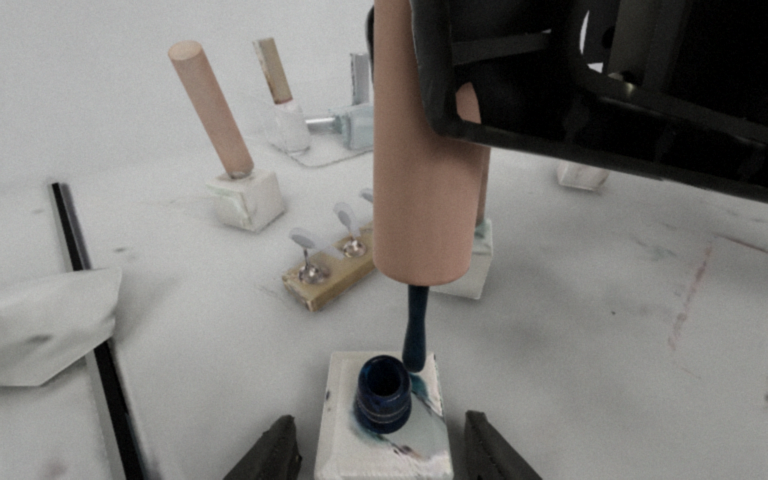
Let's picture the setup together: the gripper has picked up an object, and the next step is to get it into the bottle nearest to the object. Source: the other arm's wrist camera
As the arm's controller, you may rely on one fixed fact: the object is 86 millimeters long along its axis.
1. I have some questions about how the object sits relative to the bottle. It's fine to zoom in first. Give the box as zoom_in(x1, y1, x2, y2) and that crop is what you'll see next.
zoom_in(290, 200, 500, 410)
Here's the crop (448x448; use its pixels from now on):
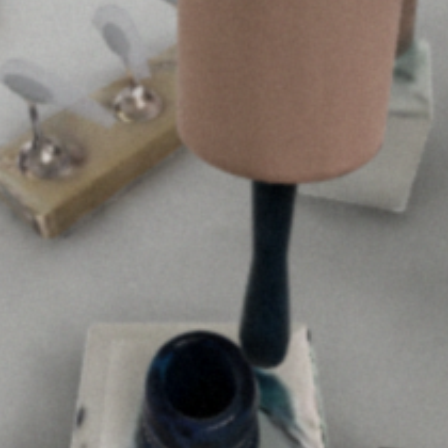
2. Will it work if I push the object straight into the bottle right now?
No. Tilt the object's back end 12° towards the camera, pivoting on its bottom. Move the object 6 mm left. Then guide it straight in.
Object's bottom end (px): [262, 357]
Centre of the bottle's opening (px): [200, 377]
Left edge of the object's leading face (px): [239, 355]
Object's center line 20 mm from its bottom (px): [274, 180]
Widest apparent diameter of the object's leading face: 47 px
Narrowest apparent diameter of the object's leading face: 38 px
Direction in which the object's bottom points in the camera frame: [0.00, 0.90, 0.44]
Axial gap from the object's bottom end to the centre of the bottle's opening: 6 mm
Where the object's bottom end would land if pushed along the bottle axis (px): [258, 390]
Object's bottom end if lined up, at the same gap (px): [200, 344]
